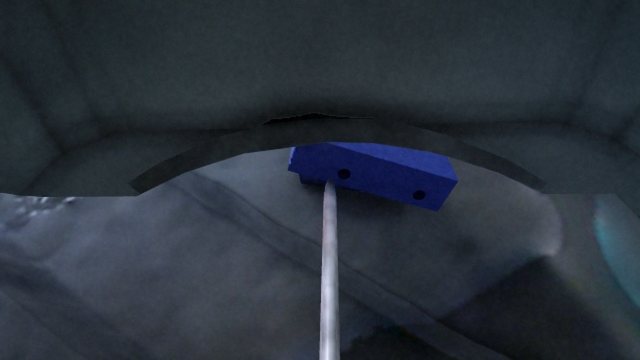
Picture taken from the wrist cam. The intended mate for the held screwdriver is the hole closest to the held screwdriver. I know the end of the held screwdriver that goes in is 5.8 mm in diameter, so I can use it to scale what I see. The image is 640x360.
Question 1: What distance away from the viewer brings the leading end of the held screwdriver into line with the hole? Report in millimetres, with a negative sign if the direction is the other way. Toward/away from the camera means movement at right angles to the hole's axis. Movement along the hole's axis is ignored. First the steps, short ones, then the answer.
Leading end at (330, 178), hole at (344, 174)
Gap along the axis ≈ 7.5 mm
Pushed straight in, it lands at (330, 170)
Its miss has a component of 4.2 px toward the viewer
Scale that way ≈ 1.61 px/mm
Offset = 4.2 / 1.61 = 2.6 mm
Answer: 2.6
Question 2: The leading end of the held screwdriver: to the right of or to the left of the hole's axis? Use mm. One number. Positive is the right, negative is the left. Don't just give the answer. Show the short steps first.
Leading end at (330, 178), hole at (344, 174)
Gap along the axis ≈ 7.5 mm
Pushed straight in, it lands at (330, 170)
Its miss has a component of 14.0 px to the left
Scale that way ≈ 1.96 px/mm
Offset = 14.0 / 1.96 = 7.1 mm
Answer: -7.1
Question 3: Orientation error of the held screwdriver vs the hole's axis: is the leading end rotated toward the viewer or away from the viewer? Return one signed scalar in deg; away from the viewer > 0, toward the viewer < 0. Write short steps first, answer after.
If it were straight, the held screwdriver would be seen about 36° from end-on
It's seen about 32° from end-on
Its tail end leans 36 - 32 = 4° toward the viewer, so its leading end points away from the viewer
Answer: 4
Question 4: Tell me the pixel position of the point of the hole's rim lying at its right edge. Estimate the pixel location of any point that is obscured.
(350, 173)
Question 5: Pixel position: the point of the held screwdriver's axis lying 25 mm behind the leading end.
(330, 209)
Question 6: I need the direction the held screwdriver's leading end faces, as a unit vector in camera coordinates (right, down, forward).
[0.02, -0.54, 0.84]
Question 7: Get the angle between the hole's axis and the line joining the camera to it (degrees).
35 degrees
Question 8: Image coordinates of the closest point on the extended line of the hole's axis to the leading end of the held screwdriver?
(344, 182)
